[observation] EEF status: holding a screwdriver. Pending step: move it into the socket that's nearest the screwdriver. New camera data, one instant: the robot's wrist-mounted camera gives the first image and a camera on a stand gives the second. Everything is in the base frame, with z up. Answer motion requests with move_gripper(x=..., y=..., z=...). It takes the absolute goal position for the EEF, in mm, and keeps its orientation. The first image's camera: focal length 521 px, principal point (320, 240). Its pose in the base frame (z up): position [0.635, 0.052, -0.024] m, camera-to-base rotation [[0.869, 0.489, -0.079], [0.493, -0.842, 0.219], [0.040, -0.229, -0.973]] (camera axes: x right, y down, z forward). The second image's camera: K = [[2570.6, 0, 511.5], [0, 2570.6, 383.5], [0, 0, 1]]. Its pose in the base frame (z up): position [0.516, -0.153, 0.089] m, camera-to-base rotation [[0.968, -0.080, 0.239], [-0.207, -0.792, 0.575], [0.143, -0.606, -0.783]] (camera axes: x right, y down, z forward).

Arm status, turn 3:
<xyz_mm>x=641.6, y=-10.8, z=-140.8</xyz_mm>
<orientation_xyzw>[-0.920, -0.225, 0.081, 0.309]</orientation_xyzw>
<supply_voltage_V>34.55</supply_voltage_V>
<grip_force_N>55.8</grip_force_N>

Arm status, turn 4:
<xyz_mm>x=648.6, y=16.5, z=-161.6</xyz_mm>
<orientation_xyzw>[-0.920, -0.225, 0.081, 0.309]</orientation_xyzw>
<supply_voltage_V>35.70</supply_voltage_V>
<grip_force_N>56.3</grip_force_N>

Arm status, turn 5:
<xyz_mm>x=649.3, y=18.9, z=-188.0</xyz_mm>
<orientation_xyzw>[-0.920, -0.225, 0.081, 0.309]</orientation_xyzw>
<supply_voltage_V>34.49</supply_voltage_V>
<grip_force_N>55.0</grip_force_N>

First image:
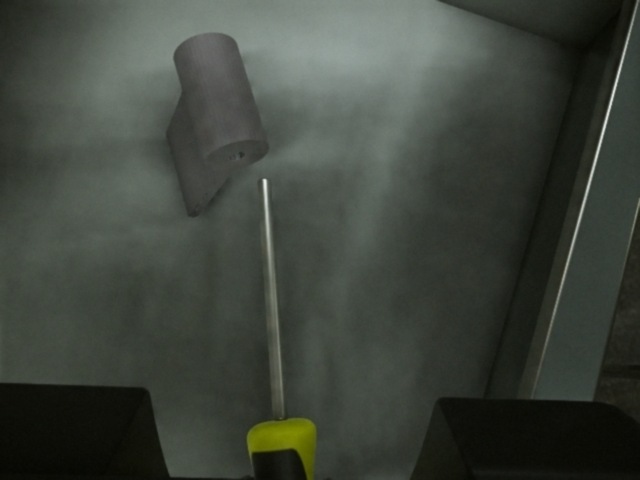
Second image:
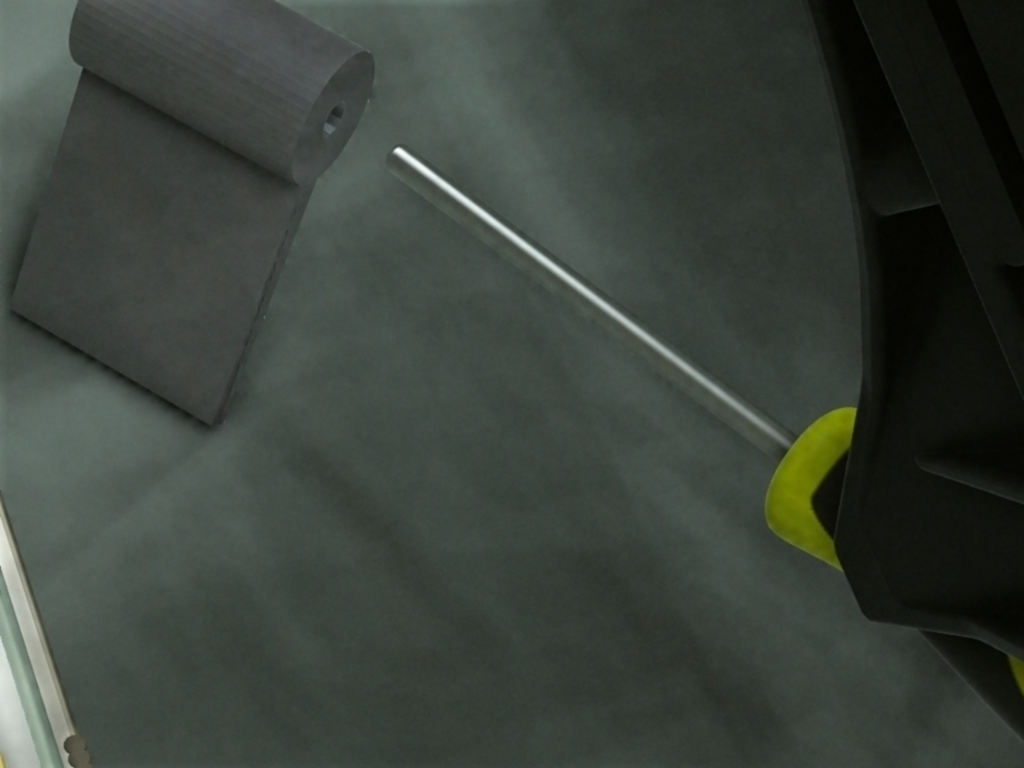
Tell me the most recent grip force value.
55.0 N
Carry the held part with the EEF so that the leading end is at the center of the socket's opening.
move_gripper(x=639.6, y=18.9, z=-179.5)
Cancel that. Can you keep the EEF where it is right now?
move_gripper(x=649.3, y=18.9, z=-188.0)
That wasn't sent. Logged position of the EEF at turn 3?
x=641.6, y=-10.8, z=-140.8
